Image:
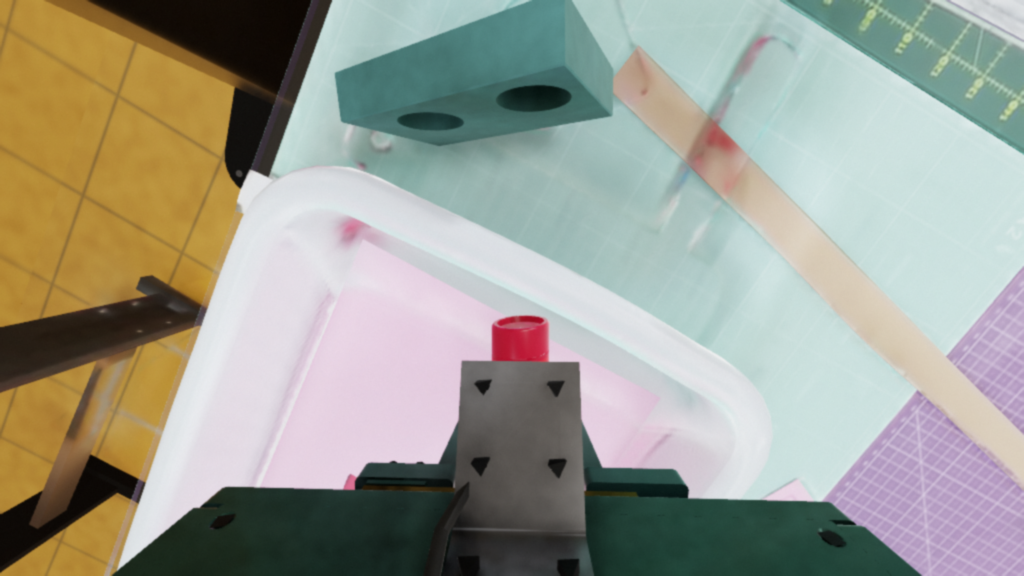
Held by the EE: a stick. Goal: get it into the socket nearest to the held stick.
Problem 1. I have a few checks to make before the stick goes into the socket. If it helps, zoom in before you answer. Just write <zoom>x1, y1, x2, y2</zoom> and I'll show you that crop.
<zoom>270, 40, 740, 510</zoom>
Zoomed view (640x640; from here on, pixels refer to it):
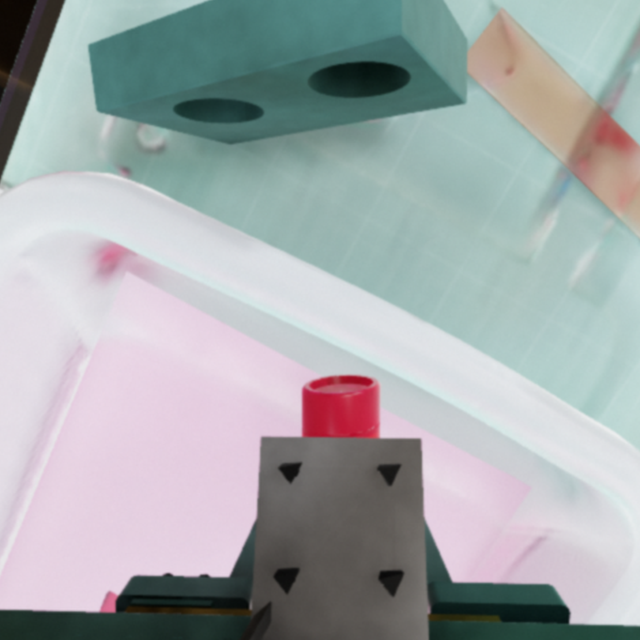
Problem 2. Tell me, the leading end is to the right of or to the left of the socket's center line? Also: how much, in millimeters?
left, 9 mm
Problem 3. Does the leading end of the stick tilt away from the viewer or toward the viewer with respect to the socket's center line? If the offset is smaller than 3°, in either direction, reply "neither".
away
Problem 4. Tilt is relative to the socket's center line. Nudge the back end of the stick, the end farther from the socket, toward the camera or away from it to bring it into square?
Away from it
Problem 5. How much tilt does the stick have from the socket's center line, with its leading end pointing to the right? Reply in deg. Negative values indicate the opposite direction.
0
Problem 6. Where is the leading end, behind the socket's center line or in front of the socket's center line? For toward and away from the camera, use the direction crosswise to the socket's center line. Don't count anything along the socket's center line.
behind
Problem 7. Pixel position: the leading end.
[341, 383]
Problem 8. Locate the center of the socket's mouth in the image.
[359, 81]
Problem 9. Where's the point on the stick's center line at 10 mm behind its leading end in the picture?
[342, 410]
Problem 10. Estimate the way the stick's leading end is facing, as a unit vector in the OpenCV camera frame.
[-0.05, -0.99, -0.14]
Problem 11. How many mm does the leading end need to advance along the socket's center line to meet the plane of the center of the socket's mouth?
94 mm
